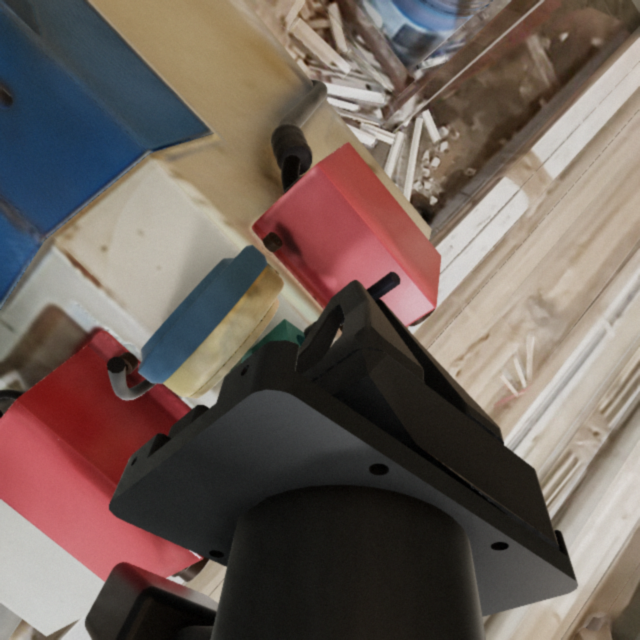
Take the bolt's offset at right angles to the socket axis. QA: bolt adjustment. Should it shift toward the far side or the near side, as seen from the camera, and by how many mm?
Near side, 2.1 mm
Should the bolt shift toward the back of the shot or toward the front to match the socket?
Toward the front
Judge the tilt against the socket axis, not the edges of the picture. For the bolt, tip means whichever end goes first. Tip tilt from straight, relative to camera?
17° away from the camera.
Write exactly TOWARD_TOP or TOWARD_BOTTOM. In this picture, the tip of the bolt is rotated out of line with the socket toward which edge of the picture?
TOWARD_TOP
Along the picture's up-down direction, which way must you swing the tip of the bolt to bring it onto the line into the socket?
Downward
